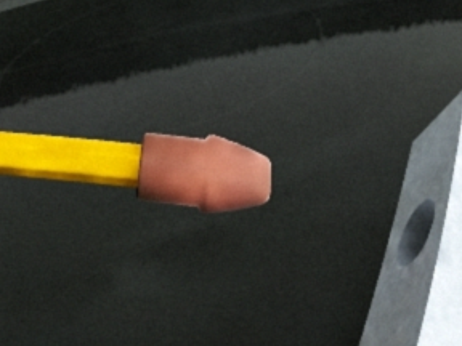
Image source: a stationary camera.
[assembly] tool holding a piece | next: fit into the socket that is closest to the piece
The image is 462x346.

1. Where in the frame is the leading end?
(269, 181)
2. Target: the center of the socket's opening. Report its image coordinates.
(415, 232)
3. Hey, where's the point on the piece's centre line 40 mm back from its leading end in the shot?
(39, 156)
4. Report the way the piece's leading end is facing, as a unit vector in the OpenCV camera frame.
[0.99, 0.11, 0.02]
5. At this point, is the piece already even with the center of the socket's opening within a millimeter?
no
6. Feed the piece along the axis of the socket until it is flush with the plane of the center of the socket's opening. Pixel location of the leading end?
(410, 256)
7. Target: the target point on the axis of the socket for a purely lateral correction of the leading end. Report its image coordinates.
(277, 159)
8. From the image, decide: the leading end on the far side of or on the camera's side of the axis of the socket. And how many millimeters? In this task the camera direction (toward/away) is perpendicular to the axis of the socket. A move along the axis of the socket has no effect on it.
camera's side, 3.6 mm
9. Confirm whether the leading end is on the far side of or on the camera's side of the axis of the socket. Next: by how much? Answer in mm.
camera's side, 3.6 mm
